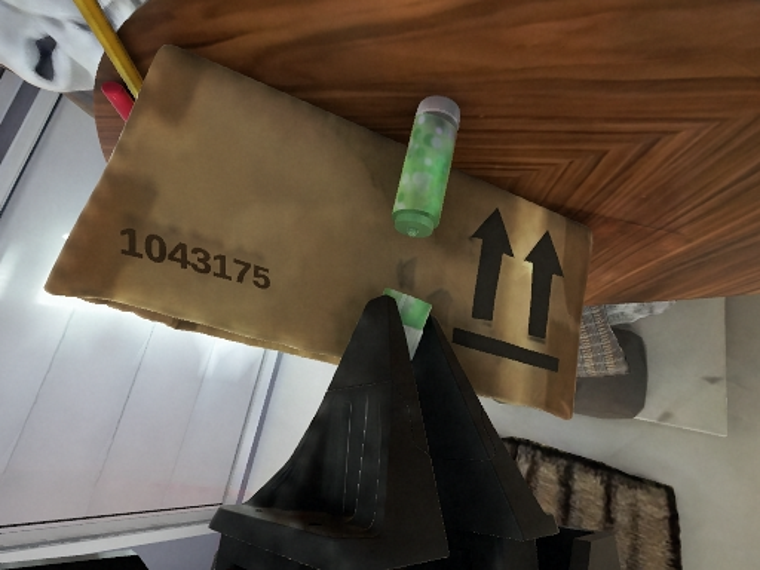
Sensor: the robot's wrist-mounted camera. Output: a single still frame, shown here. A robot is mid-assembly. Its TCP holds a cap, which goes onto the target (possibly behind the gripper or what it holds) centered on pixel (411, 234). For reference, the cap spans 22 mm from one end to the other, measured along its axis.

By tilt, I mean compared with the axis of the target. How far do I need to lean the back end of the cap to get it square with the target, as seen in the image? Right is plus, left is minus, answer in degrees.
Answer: 10°

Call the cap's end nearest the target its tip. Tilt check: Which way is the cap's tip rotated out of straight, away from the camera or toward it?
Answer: The tip is rotated 11° toward the camera.

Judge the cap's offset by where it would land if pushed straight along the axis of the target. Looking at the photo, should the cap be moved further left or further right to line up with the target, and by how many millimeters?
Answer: Further left, 4 mm
